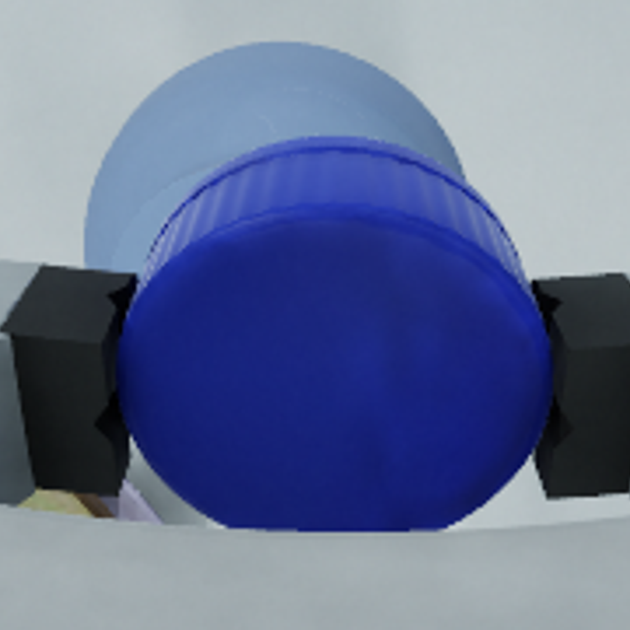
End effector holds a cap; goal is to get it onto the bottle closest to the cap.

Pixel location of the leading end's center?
(333, 311)

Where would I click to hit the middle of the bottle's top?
(256, 310)

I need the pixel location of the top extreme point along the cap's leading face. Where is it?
(333, 132)

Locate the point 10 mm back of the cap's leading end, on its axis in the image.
(333, 360)

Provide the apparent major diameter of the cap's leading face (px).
377

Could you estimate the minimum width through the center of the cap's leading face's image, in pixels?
321

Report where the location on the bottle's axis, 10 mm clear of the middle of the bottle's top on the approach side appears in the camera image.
(249, 330)

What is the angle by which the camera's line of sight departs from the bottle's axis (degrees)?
13

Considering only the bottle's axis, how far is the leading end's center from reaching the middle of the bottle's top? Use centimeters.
Hard to tell from nearly end-on: about 0.6 to 1.7 cm. A look from the side would help.

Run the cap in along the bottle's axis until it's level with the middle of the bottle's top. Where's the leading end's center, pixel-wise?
(332, 297)

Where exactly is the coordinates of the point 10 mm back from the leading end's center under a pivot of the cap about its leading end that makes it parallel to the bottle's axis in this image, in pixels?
(335, 333)

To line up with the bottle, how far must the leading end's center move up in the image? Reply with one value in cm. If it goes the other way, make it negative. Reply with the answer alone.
-0.2

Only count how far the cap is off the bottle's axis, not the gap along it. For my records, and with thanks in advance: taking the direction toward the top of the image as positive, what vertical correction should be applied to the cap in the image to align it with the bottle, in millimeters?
-2 mm

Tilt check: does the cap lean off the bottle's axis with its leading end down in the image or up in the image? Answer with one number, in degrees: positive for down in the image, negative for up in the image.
-16

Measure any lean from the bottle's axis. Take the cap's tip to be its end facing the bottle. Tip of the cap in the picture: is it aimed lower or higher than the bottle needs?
higher

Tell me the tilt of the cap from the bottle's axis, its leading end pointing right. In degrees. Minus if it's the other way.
+1

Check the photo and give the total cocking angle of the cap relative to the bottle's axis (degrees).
16
